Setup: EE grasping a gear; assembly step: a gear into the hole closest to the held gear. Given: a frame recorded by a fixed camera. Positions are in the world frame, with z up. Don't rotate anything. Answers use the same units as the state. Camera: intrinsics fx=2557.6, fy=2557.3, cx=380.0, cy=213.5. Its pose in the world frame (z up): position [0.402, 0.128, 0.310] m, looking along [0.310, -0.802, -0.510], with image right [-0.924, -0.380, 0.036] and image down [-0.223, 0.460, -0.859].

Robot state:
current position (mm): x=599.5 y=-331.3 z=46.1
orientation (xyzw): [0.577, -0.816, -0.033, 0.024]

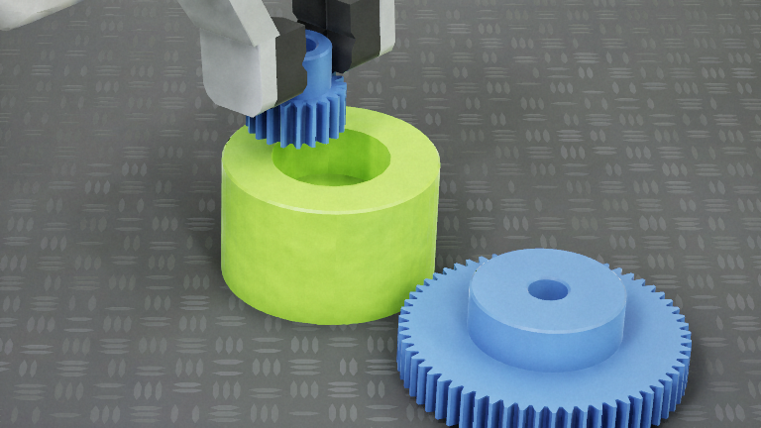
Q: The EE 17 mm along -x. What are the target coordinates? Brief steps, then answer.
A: Now at x=599.5 y=-331.3 z=46.1
Move by x=-17.0 y=0.0 z=0.0
x: 599.5 - 17.0 = 582.5
y: -331.3 + 0.0 = -331.3
z: 46.1 + 0.0 = 46.1
Answer: x=582.5 y=-331.3 z=46.1
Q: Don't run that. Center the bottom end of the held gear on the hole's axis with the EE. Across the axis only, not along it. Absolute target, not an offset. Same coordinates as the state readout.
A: x=591.1 y=-332.2 z=46.1
